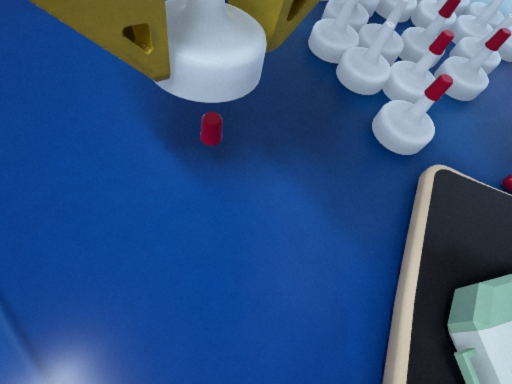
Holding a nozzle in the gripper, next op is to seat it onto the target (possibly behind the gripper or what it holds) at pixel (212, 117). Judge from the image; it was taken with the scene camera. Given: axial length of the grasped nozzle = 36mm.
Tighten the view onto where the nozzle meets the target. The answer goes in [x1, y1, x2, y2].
[110, 0, 290, 180]
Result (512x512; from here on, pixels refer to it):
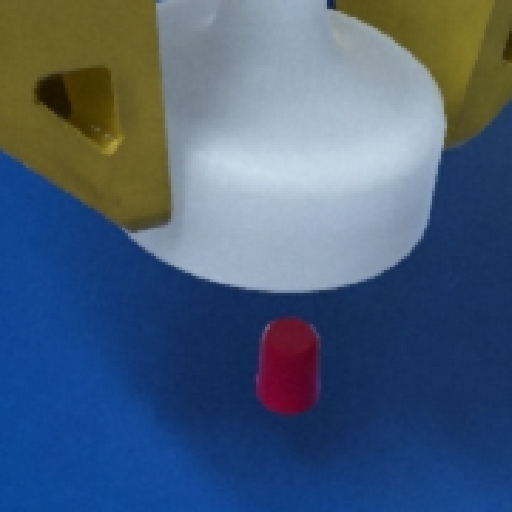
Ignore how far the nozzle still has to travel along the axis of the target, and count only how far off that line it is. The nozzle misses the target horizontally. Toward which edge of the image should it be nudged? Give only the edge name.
right
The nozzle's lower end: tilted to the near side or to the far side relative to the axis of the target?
near side
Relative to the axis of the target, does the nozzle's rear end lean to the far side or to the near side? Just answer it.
far side
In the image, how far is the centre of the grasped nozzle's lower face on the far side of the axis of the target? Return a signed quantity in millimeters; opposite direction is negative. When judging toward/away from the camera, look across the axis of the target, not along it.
0.2
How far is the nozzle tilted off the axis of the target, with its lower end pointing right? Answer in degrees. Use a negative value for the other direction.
0
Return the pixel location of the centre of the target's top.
x=291, y=335
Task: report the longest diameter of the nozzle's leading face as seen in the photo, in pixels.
329 px
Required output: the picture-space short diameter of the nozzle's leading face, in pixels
188 px
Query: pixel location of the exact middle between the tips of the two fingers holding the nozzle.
x=280, y=175
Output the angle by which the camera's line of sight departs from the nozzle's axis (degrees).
57°
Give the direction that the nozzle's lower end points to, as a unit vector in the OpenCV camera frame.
[-0.17, 0.56, 0.81]
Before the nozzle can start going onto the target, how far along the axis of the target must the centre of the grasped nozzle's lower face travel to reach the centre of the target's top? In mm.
20.8 mm
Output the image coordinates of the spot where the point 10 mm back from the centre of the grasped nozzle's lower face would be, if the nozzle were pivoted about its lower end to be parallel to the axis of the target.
x=272, y=93
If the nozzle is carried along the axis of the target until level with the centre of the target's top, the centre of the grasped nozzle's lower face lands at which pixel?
x=267, y=332
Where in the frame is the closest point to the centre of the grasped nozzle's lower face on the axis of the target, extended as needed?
x=299, y=192
